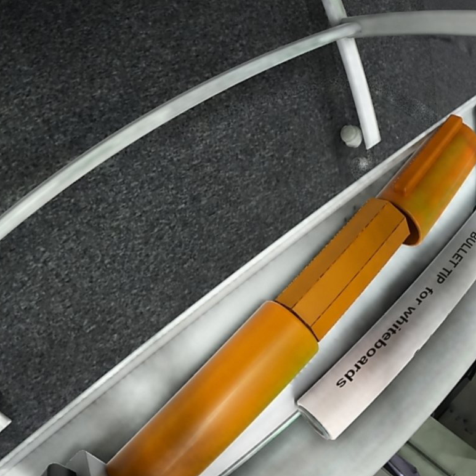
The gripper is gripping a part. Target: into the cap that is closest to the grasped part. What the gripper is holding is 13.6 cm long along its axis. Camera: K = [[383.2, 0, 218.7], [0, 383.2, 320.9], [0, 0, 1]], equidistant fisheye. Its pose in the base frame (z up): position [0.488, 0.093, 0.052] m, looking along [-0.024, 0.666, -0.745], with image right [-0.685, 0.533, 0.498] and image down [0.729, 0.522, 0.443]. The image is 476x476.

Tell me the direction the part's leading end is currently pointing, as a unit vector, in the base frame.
[-1.00, 0.07, -0.05]

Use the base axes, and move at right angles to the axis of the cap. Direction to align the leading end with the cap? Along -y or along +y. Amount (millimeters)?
3.4 mm +y

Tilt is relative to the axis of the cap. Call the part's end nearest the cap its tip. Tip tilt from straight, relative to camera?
5° away from the camera.

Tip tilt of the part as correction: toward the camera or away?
As correction, the tip should be tilted 5° toward the camera.

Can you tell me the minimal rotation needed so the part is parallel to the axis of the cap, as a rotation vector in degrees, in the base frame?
[0, 3, 4]

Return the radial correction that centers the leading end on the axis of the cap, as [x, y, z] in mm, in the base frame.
[0.0, 3.4, 0.2]

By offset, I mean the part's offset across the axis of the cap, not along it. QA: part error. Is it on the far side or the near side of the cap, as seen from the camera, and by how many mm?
Near side, 2.5 mm

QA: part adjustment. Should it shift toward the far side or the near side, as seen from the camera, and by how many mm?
Far side, 2.5 mm

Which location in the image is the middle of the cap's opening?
[395, 223]

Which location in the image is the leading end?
[386, 219]

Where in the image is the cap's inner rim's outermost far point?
[386, 233]

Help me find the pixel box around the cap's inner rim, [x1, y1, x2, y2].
[372, 201, 418, 245]

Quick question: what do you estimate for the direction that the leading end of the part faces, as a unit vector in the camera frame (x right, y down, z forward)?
[0.69, -0.71, 0.11]

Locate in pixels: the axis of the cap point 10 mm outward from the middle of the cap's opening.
[373, 250]

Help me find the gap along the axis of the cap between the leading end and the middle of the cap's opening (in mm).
2.3

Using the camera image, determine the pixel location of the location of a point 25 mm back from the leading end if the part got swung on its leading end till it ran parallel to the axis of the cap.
[324, 291]

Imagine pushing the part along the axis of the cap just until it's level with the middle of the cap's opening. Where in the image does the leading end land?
[391, 213]

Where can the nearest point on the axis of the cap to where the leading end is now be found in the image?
[390, 229]

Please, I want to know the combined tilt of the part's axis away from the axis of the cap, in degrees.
5
